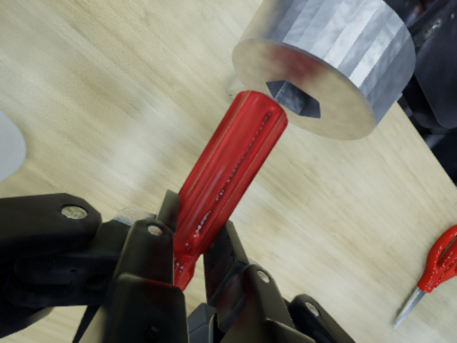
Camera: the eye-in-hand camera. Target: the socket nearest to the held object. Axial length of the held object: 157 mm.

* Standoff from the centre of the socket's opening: 0.005 m
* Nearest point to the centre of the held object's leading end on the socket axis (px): (287, 109)
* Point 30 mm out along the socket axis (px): (257, 154)
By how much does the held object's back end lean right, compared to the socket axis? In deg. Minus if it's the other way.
1
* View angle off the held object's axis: 71 degrees
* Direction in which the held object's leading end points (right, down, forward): [0.52, -0.85, -0.08]
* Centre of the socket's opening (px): (293, 100)
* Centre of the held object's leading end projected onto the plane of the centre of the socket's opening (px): (274, 90)
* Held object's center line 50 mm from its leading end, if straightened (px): (213, 185)
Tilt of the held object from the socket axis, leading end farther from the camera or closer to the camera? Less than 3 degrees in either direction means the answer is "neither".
neither
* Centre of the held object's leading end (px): (268, 99)
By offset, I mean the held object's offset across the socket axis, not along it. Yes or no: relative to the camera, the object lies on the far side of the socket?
Yes
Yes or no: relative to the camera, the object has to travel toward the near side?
Yes
